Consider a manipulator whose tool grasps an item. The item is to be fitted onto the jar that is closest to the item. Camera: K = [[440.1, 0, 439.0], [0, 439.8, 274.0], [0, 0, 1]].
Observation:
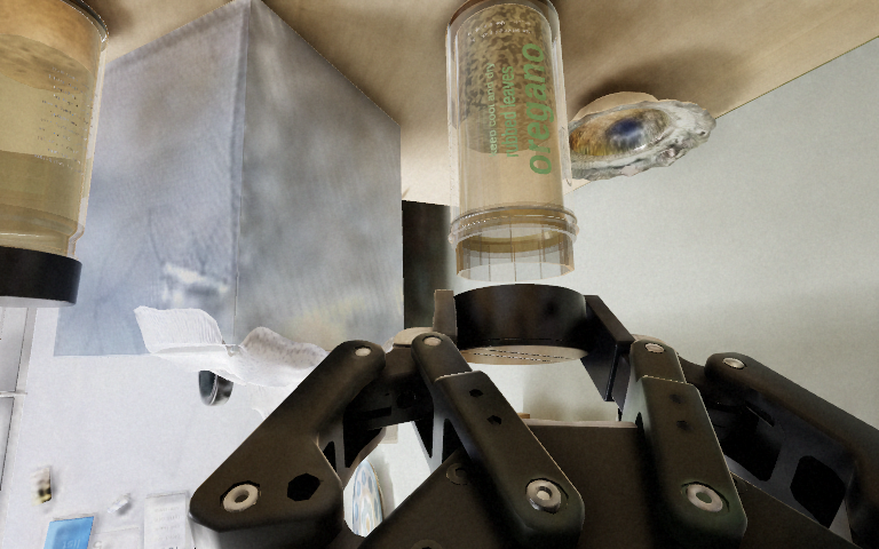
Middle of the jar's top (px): (514, 273)
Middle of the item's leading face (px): (514, 303)
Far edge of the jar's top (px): (514, 282)
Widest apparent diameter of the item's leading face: 137 px
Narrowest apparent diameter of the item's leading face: 35 px
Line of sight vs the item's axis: 75 degrees
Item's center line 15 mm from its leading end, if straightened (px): (516, 344)
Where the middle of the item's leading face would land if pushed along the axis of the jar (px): (513, 273)
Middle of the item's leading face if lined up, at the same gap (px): (515, 303)
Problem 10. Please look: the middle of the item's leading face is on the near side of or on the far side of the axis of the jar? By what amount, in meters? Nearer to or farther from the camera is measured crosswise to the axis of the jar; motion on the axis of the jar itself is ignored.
Hard to tell from this view: probably between 0.008 m to the near side and 0.003 m to the far side. A closer look or another angle would help.
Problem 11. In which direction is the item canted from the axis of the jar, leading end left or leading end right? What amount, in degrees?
0 degrees
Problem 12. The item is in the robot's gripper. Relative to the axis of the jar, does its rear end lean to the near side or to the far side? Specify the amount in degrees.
Near side, 9 degrees
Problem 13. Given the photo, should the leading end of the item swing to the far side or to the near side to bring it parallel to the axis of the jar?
Near side
